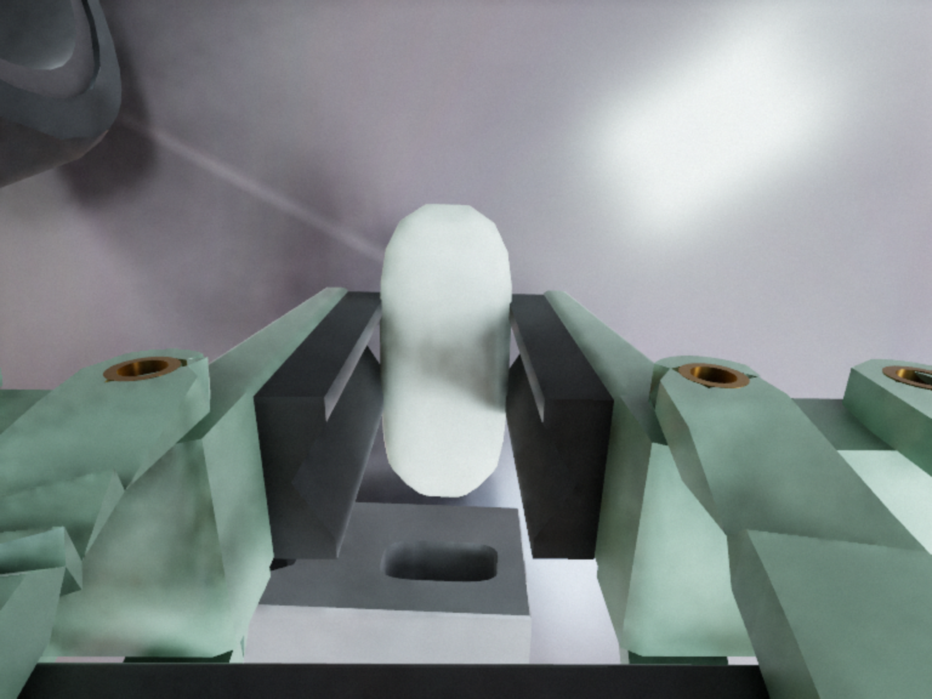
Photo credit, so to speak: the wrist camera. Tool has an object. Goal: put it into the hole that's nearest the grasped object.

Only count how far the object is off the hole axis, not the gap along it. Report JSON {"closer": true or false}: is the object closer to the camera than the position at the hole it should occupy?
{"closer": true}
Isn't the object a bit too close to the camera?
Yes
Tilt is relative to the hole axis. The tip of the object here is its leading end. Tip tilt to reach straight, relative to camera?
2° away from the camera.
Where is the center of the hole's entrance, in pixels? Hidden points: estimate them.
(440, 560)
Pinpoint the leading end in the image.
(443, 492)
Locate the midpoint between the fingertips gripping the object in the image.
(445, 346)
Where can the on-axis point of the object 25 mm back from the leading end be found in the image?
(444, 378)
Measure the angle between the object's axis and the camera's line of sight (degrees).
61
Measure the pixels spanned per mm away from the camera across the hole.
3.0
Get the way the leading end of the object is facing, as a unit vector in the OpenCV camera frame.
[-0.03, 0.97, 0.23]
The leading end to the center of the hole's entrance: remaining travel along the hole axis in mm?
17.8 mm
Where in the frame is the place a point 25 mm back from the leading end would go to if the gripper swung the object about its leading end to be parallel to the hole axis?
(443, 379)
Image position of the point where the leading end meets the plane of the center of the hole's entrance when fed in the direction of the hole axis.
(442, 565)
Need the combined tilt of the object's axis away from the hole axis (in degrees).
2
